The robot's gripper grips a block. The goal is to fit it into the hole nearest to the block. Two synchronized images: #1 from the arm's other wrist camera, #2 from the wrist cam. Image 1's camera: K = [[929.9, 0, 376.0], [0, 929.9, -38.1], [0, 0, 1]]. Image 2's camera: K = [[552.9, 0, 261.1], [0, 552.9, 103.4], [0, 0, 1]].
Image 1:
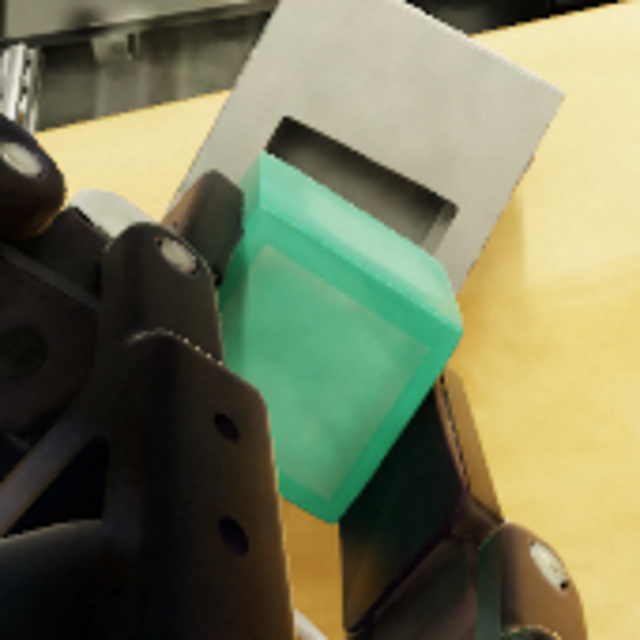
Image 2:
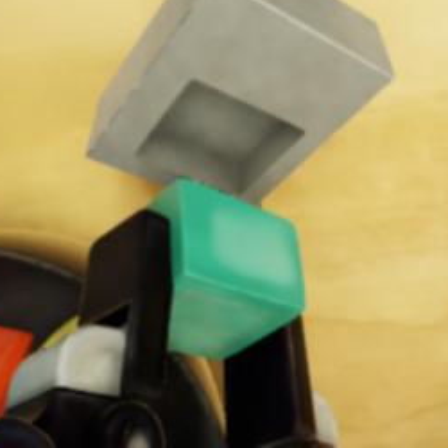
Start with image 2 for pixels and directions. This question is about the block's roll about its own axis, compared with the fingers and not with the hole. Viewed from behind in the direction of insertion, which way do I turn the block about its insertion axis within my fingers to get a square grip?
Clockwise
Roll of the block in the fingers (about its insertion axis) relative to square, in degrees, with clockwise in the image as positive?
-8°
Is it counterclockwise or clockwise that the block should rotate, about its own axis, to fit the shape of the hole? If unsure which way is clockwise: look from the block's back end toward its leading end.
counterclockwise
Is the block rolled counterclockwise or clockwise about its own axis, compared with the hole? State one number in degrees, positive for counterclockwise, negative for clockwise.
-6
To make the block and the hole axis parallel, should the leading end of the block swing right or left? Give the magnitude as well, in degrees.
1° right
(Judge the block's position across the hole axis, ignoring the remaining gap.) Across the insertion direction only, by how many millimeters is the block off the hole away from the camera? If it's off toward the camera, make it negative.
-2.0 mm
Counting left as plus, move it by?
-4.1 mm
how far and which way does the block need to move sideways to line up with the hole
4.1 mm right
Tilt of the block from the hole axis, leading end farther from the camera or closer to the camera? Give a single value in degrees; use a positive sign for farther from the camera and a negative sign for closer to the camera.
-3
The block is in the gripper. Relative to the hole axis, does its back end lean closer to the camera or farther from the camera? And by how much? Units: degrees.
3° farther
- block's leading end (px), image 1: (296, 290)
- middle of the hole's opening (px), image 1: (327, 241)
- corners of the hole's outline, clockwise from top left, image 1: (284, 111), (460, 206), (370, 372), (193, 277)
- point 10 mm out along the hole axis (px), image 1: (326, 258)
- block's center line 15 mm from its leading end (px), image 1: (292, 332)
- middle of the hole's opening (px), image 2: (218, 143)
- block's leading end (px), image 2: (201, 230)
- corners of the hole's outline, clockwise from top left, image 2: (192, 76), (307, 131), (238, 197), (130, 155)
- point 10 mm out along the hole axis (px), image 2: (217, 169)
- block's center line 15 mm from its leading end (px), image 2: (201, 286)
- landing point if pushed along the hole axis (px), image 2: (204, 138)
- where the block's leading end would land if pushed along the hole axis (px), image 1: (306, 232)
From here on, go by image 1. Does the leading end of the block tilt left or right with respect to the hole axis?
left
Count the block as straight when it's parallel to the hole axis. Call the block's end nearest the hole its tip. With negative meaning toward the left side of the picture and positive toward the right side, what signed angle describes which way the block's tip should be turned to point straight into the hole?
+2°
